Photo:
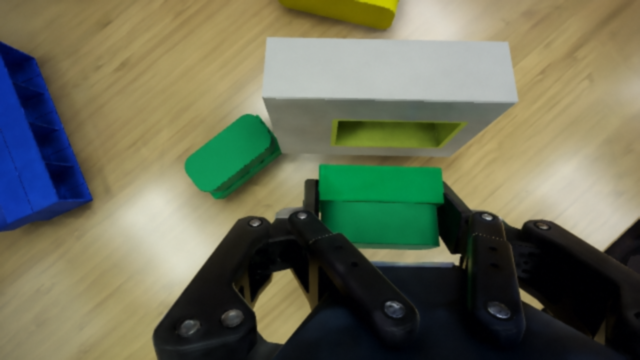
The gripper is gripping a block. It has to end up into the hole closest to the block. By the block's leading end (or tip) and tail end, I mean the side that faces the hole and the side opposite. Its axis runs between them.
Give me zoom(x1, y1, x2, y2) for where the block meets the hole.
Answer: zoom(230, 20, 550, 340)
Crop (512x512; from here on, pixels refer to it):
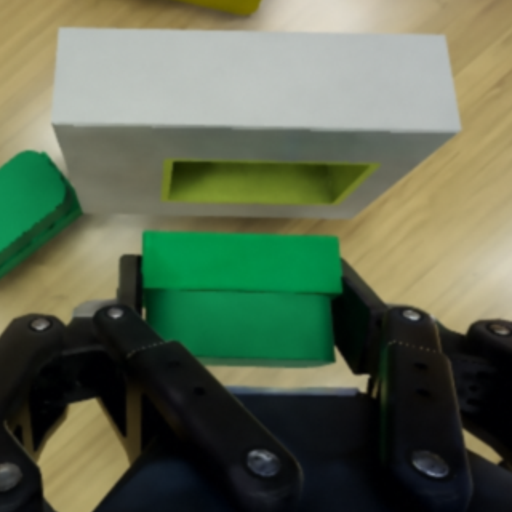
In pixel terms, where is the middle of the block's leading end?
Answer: (232, 248)
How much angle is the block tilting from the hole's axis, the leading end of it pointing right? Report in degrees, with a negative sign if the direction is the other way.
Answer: -0.3
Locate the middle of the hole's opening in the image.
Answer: (259, 184)
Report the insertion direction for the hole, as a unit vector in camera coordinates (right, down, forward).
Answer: [0.02, -0.96, 0.27]
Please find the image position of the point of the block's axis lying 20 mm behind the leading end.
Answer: (233, 304)
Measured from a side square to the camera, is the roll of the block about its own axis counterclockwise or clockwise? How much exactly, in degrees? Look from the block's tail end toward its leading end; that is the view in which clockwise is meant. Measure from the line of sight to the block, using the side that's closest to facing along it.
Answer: 11.1 degrees clockwise
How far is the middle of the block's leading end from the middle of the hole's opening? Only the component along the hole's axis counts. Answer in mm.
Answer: 27 mm
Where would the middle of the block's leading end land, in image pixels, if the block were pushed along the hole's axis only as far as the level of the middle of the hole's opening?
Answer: (230, 178)
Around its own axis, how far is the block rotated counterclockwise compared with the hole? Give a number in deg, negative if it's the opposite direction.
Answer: -0.5
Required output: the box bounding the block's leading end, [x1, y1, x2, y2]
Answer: [142, 230, 339, 264]
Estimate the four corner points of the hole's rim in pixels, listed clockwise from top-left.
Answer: (173, 161), (371, 165), (331, 203), (168, 200)
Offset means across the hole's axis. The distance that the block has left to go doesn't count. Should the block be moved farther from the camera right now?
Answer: Yes
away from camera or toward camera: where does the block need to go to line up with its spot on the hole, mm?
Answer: away from camera, 8 mm
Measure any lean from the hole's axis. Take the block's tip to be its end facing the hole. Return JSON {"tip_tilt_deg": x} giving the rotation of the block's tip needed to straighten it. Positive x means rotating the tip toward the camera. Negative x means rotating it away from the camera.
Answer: {"tip_tilt_deg": 2.3}
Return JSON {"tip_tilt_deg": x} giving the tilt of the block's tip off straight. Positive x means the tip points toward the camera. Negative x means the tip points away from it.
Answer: {"tip_tilt_deg": -2.3}
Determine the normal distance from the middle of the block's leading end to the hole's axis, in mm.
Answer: 13
